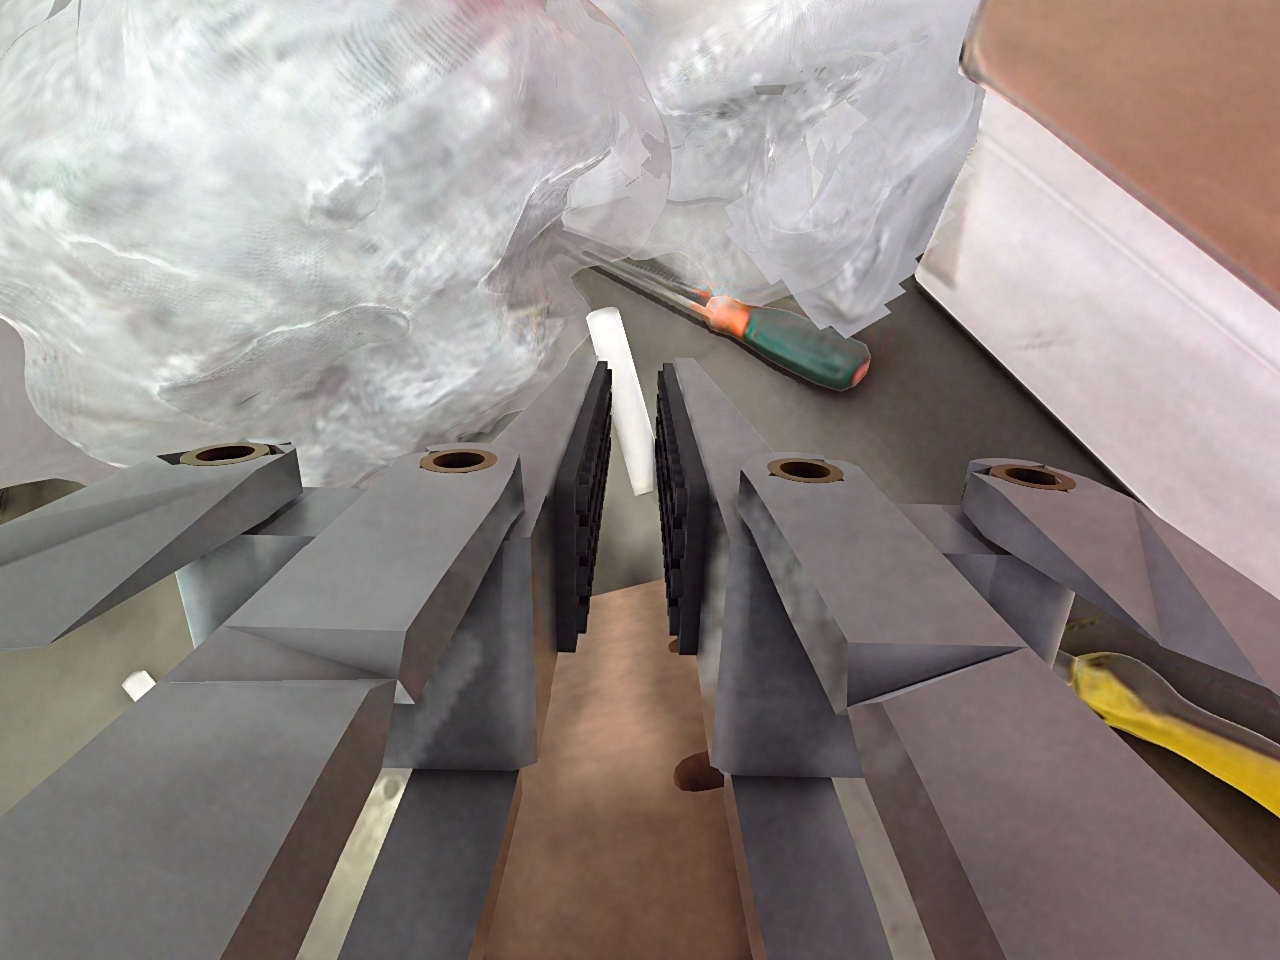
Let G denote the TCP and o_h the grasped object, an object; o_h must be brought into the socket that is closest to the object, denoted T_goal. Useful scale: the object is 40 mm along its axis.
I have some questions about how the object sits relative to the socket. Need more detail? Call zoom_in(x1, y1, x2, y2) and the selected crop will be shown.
zoom_in(420, 320, 860, 760)
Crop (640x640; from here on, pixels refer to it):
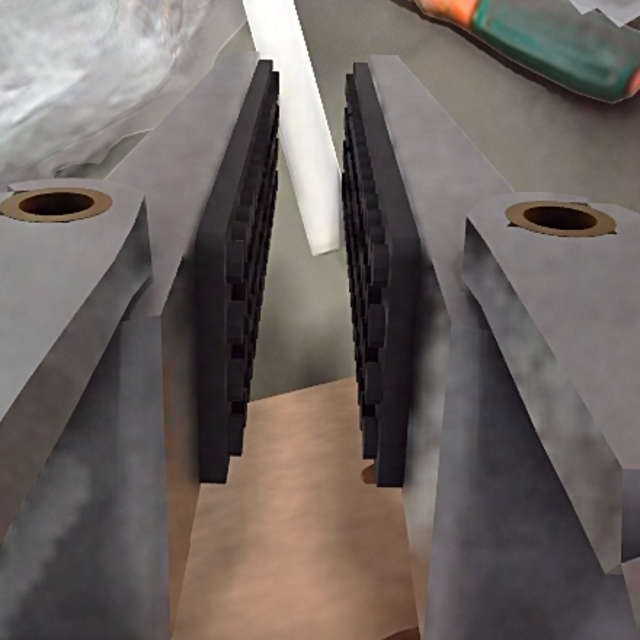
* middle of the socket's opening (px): (394, 469)
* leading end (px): (336, 251)
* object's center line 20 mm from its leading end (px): (300, 120)
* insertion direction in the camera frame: [0.25, 0.96, 0.08]
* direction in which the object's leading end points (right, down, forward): [0.26, 0.96, -0.05]
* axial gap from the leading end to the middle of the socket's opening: 35.4 mm
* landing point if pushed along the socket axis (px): (395, 478)
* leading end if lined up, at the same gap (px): (336, 248)
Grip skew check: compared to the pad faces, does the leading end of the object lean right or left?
right
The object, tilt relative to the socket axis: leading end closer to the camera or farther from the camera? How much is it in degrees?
8° closer
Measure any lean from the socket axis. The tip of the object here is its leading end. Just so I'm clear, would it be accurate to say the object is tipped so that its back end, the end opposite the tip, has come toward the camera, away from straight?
No
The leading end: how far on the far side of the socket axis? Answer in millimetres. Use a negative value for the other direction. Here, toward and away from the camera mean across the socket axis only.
-3.8
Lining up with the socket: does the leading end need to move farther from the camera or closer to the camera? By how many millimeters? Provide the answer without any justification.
3.8 mm farther
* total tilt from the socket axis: 8°
